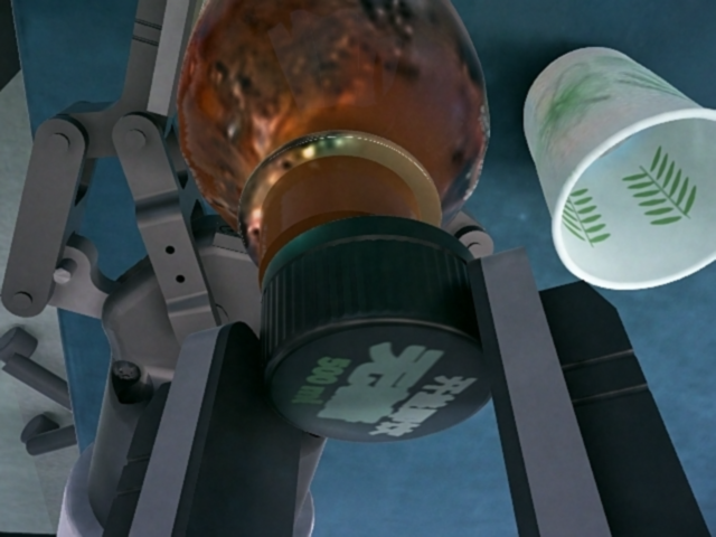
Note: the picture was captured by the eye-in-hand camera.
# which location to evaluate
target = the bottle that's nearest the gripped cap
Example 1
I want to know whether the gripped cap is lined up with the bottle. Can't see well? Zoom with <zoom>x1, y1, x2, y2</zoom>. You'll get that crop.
<zoom>120, 90, 560, 530</zoom>
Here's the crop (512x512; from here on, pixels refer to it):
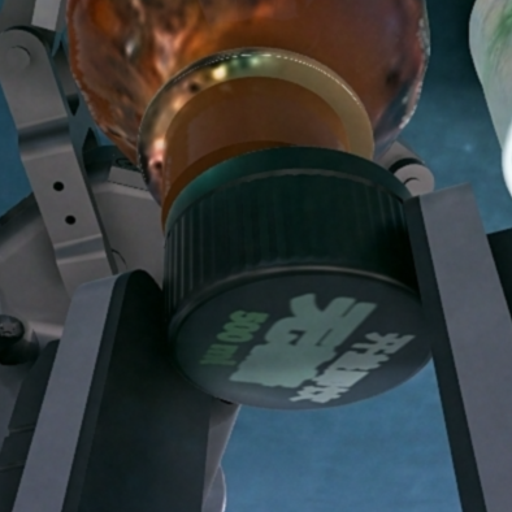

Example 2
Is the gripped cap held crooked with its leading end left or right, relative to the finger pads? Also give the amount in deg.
0 degrees

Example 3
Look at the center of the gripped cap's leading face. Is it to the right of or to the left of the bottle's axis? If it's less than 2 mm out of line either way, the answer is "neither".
Right

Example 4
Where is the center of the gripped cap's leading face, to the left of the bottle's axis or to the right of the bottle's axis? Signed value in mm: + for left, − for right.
-3.7

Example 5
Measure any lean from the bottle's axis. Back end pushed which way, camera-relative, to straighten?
Toward the camera.

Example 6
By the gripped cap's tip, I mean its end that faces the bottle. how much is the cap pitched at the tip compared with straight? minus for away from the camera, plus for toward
+9°

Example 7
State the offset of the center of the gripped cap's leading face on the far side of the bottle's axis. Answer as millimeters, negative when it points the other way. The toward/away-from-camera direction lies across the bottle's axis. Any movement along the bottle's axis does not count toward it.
-0.5

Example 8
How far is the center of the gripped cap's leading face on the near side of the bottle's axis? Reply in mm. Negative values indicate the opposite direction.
0.5
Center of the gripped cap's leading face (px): (292, 235)
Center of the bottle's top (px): (261, 224)
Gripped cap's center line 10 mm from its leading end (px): (296, 304)
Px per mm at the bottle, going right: 8.0
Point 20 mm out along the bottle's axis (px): (265, 348)
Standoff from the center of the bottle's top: 3.0 mm
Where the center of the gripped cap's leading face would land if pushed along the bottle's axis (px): (291, 219)
